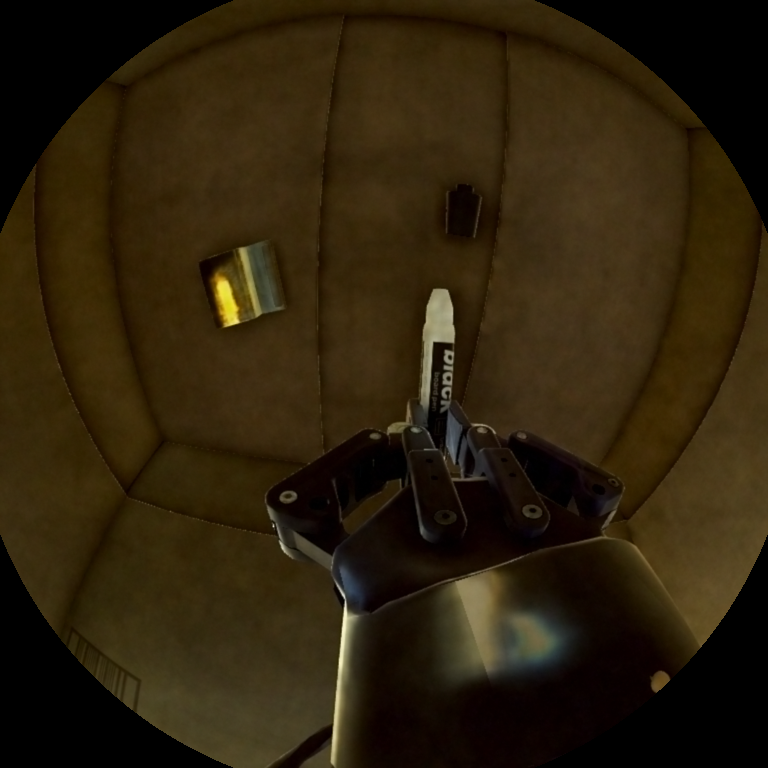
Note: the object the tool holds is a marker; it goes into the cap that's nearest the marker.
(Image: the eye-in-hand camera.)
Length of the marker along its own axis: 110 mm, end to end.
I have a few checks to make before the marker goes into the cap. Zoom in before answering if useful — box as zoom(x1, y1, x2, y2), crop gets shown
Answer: zoom(330, 190, 550, 410)
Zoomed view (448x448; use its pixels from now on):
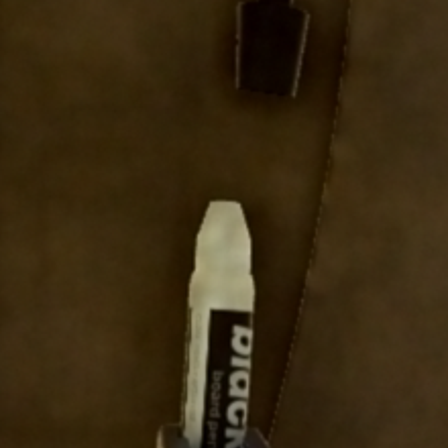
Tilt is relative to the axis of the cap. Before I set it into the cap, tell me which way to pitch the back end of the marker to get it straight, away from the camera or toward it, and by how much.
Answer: Away from the camera by 21°
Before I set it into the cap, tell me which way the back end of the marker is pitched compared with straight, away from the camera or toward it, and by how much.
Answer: Toward the camera by 21°
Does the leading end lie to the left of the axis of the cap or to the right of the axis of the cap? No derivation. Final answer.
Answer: left
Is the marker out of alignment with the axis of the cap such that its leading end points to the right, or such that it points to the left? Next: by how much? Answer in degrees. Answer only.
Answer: left, 6°
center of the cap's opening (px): (265, 91)
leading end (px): (225, 204)
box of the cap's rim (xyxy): [237, 87, 293, 95]
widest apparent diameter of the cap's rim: 56 px
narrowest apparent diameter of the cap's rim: 2 px
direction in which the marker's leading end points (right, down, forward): [0.04, -0.99, -0.15]
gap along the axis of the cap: 31.8 mm
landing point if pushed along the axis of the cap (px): (238, 87)
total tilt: 21°
